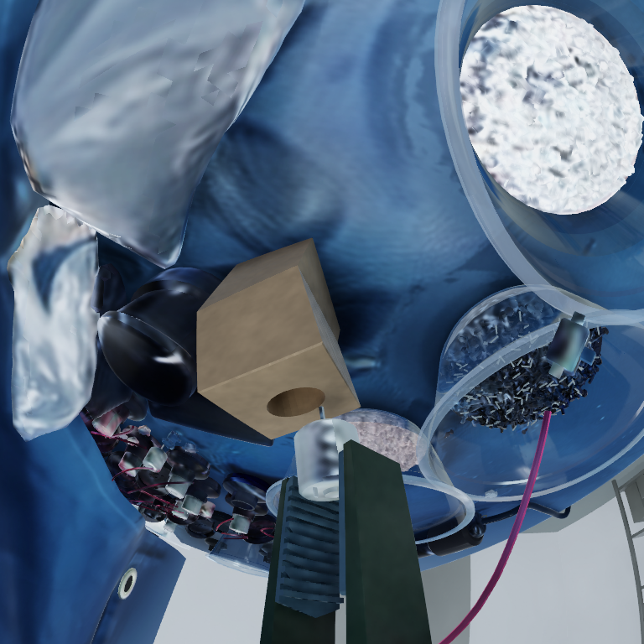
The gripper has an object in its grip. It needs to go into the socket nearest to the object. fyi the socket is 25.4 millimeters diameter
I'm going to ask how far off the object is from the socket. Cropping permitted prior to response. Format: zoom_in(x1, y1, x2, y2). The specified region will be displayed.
zoom_in(180, 330, 440, 590)
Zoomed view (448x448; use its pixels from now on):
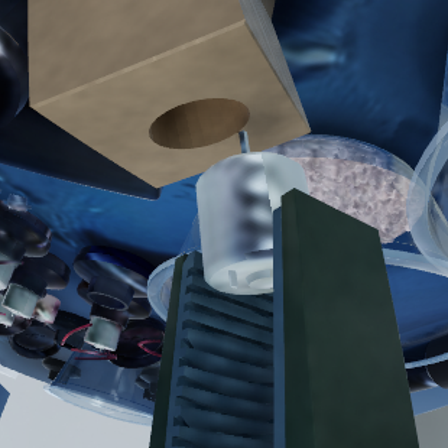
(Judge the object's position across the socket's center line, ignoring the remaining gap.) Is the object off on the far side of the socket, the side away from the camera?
No
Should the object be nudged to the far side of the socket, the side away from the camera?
Yes
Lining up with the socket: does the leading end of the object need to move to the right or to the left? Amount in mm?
9.5 mm left
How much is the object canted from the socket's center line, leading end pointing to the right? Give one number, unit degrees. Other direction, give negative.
6
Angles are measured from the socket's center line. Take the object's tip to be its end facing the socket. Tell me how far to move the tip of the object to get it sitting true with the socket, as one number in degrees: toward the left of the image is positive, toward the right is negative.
6°
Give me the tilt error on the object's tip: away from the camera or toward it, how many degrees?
Away from the camera, 10°
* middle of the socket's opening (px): [199, 125]
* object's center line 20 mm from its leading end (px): [254, 207]
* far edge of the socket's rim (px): [206, 146]
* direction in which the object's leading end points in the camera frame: [-0.13, -0.63, 0.77]
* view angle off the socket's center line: 63°
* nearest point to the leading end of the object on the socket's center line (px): [205, 149]
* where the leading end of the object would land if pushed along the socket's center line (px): [235, 108]
